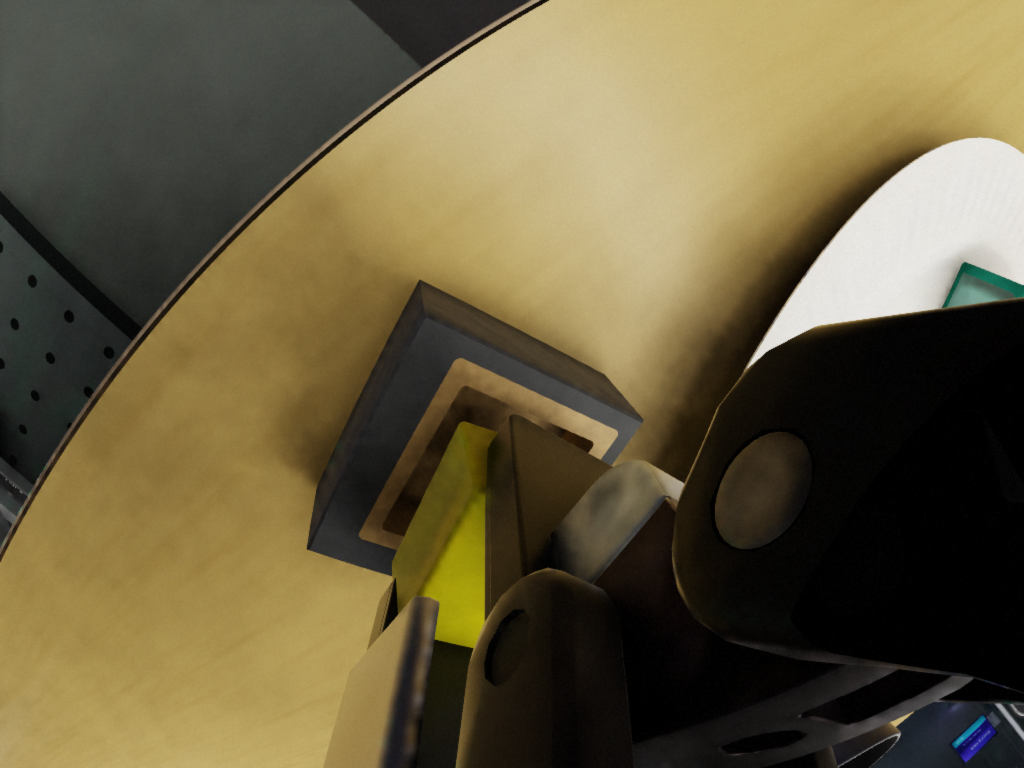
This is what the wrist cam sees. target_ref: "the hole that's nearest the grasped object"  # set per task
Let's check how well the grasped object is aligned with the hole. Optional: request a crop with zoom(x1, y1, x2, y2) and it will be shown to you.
zoom(310, 270, 690, 650)
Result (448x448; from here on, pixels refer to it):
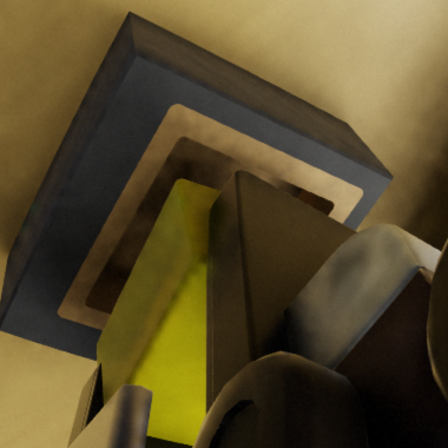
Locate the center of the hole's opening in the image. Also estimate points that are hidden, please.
(207, 257)
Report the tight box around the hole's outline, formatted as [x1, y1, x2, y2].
[82, 134, 336, 349]
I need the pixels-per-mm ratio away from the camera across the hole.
5.2
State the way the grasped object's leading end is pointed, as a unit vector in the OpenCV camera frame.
[-0.20, -0.43, 0.88]
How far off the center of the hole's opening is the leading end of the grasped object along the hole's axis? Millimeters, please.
5.5 mm
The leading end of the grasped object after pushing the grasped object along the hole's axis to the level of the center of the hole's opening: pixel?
(209, 267)
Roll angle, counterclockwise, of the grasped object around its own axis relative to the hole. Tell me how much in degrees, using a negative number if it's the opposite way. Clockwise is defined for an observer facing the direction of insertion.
4.6
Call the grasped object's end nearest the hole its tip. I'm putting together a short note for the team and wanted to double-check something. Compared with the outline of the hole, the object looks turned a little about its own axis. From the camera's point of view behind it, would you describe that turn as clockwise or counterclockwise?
Counterclockwise
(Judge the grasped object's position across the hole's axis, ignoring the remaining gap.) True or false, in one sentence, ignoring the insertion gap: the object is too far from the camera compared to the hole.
True, it is too far from the camera.
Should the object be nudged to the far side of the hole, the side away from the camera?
No
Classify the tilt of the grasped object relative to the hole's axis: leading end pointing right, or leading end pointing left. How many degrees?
right, 0.2 degrees
